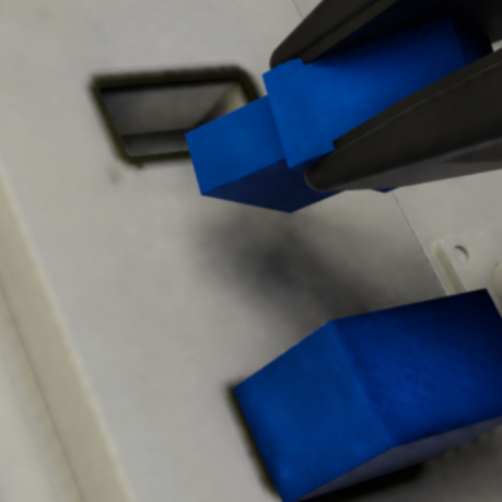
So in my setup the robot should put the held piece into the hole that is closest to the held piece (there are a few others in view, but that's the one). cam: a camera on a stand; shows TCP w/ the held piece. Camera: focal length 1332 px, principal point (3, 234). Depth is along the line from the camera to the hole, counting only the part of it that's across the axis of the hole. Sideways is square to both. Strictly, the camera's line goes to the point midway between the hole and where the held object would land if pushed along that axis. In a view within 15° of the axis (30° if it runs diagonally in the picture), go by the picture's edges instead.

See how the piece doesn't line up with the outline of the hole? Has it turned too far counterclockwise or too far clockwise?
clockwise
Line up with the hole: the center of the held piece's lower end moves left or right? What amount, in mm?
left, 8.3 mm
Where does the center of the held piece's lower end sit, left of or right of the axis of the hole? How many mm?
right, 8.3 mm
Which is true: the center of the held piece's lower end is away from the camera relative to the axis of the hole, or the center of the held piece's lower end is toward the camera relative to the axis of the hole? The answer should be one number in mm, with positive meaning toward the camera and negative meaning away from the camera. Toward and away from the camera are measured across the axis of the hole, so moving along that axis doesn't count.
9.9
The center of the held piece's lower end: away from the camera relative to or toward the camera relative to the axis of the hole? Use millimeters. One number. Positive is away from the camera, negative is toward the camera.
-9.9
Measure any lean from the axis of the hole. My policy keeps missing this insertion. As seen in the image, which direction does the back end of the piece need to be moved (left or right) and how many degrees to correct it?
Left, 18 degrees
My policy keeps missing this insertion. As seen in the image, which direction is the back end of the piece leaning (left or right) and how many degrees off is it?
Right, 18 degrees
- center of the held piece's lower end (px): (239, 175)
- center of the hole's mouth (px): (188, 114)
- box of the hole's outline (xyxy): [98, 76, 273, 156]
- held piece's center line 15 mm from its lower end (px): (375, 114)
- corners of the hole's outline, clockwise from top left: (98, 87), (241, 76), (273, 139), (129, 156)
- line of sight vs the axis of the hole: 48°
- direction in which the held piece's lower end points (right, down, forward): [-0.74, 0.35, 0.58]
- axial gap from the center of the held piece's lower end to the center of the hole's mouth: 7.9 mm
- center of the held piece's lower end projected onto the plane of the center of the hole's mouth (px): (198, 214)
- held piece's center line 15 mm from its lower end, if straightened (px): (329, 90)
